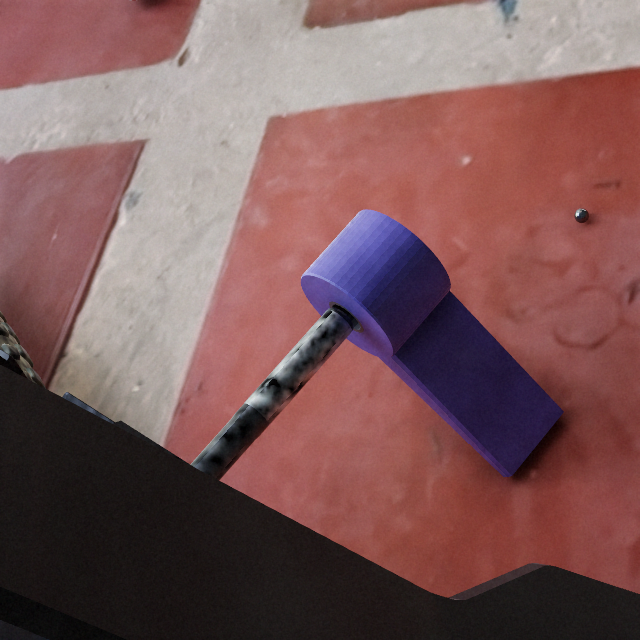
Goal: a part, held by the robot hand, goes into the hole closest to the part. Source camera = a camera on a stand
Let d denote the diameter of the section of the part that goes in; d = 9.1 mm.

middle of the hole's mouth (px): (346, 317)
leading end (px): (343, 316)
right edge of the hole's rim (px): (360, 329)
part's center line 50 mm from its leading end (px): (226, 448)
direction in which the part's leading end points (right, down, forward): [0.64, -0.71, 0.29]
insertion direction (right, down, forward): [0.64, -0.72, 0.28]
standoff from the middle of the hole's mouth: 1.2 mm
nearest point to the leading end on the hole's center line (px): (343, 320)
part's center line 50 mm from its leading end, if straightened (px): (226, 448)
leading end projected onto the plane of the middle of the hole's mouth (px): (345, 313)
